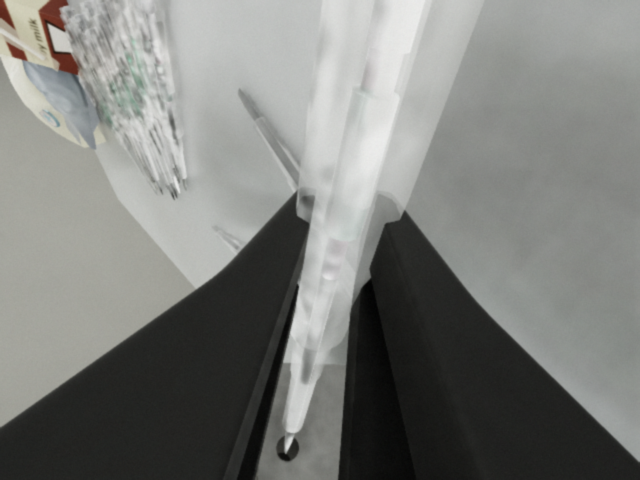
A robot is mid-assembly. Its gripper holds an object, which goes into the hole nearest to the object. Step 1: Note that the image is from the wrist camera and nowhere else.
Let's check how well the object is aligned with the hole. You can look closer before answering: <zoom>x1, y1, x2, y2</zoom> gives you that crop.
<zoom>240, 360, 340, 460</zoom>
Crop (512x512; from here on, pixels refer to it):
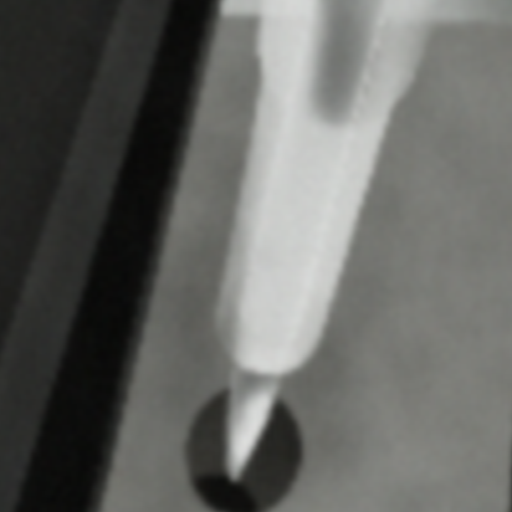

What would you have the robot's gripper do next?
Swing the object's tail end 13 degrees down in the image, pivoting on its leading end. Shift the object 1 mm right. Then push it straight in.

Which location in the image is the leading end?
[238, 444]

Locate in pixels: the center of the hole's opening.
[243, 451]

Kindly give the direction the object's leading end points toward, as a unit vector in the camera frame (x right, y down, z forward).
[-0.16, 0.76, 0.62]

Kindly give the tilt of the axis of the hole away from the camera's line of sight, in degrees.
9 degrees

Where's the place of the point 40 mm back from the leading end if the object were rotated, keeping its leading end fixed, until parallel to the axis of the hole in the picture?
[295, 296]

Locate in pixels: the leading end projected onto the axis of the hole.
[246, 444]

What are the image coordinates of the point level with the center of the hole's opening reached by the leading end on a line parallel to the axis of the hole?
[235, 450]
